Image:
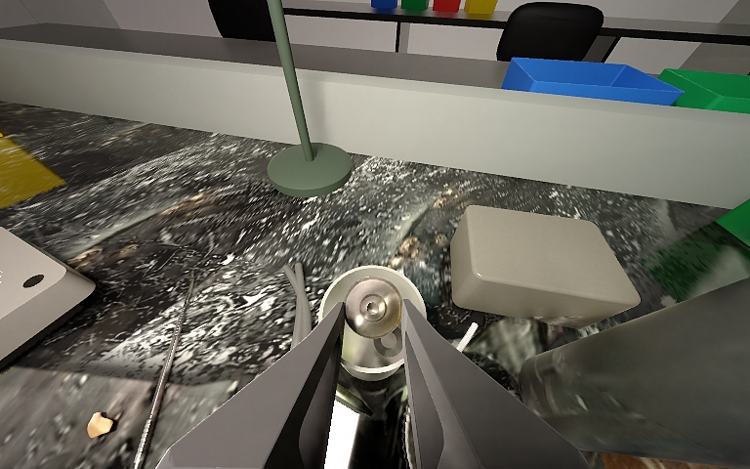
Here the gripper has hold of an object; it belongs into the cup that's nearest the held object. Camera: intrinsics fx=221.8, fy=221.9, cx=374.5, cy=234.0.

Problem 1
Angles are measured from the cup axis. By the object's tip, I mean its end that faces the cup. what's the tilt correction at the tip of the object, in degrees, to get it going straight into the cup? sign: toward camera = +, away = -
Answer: +33°
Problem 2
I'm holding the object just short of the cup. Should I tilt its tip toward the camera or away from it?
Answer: Toward the camera.
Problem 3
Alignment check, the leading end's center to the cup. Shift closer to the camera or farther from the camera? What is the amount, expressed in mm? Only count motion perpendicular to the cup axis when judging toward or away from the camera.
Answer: 0.5 mm farther
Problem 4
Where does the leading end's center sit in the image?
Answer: (373, 305)
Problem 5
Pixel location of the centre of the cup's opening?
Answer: (372, 311)
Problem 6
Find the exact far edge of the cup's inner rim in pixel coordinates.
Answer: (374, 267)
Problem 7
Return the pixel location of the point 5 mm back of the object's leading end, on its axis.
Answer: (373, 307)
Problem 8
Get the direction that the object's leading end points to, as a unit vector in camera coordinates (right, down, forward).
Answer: [0.00, 0.12, 0.99]
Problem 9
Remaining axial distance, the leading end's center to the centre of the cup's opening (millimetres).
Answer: 8.8 mm
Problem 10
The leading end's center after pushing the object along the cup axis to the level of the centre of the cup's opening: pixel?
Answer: (372, 311)
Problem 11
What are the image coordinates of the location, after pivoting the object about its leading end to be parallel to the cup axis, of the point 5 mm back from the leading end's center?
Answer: (373, 301)
